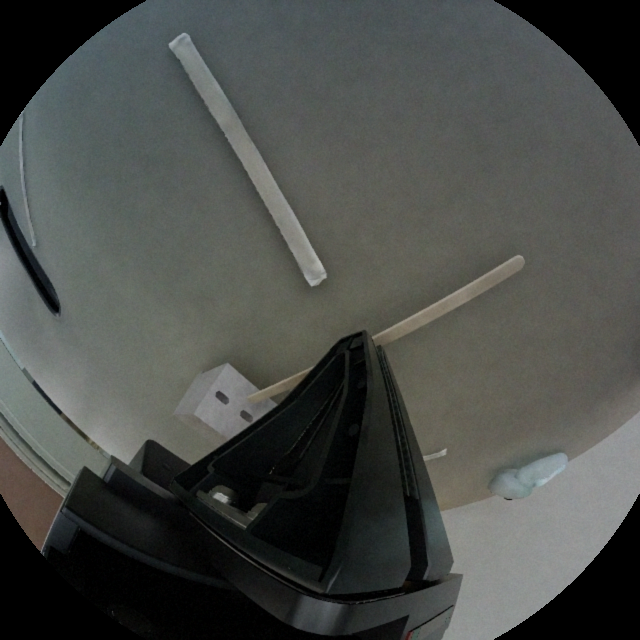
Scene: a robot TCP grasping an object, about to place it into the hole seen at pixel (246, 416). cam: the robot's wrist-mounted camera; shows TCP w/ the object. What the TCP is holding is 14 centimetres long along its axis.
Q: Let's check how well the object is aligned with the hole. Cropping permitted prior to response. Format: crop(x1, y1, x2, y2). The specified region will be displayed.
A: crop(190, 350, 290, 450)
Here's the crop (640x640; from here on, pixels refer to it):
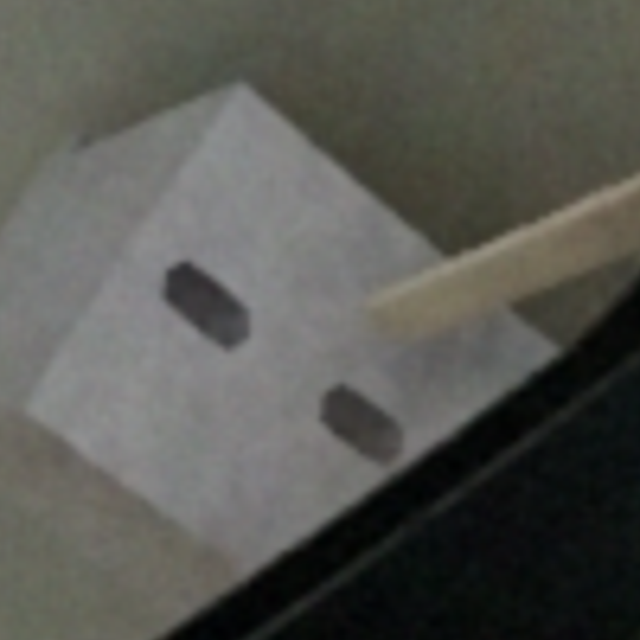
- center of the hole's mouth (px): (362, 424)
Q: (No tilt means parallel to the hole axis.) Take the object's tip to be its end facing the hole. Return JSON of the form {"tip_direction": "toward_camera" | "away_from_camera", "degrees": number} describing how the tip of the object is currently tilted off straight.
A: {"tip_direction": "toward_camera", "degrees": 9}
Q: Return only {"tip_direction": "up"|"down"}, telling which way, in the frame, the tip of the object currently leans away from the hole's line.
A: {"tip_direction": "down"}
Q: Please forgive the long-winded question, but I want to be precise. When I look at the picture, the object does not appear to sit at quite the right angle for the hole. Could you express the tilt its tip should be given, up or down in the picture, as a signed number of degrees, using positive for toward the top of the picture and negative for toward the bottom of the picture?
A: +10°
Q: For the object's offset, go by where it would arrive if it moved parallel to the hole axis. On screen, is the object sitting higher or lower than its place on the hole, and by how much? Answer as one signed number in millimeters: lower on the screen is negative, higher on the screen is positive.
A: +8.4 mm
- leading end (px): (375, 326)
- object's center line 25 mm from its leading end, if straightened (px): (545, 302)
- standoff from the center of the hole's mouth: 4.2 mm
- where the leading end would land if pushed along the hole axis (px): (352, 329)
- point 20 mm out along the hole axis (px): (489, 420)
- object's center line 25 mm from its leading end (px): (572, 240)
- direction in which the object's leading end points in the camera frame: [-0.77, 0.46, 0.45]
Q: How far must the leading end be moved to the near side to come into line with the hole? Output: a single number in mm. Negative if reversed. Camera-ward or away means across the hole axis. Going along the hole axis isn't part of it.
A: 0.1
